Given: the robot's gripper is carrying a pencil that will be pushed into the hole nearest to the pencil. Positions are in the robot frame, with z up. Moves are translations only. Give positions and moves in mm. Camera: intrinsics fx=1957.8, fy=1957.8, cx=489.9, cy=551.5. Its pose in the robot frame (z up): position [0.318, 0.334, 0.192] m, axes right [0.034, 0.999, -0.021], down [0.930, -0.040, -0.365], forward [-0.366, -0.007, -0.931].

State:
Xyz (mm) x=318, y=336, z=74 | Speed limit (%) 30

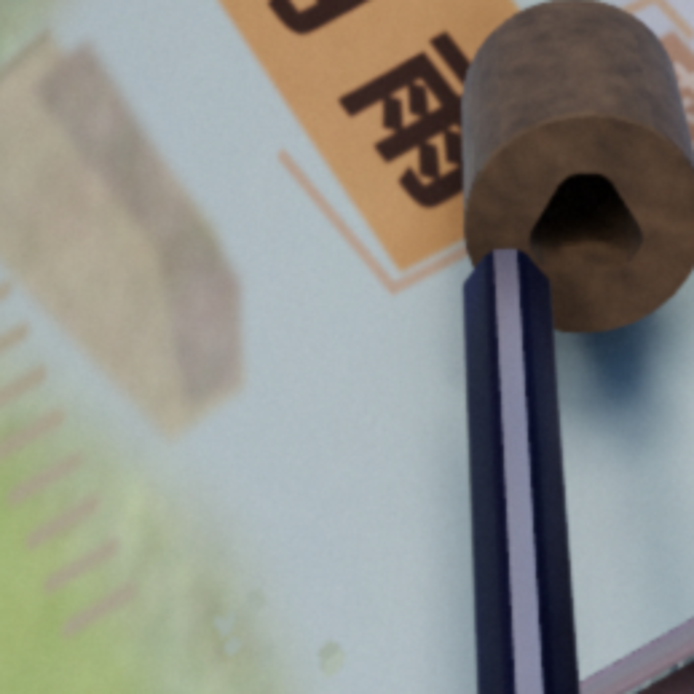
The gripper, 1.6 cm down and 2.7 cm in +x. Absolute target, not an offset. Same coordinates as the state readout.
x=345, y=336, z=58
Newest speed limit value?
30%
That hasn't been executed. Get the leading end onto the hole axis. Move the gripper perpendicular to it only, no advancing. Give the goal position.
x=318, y=343, z=74
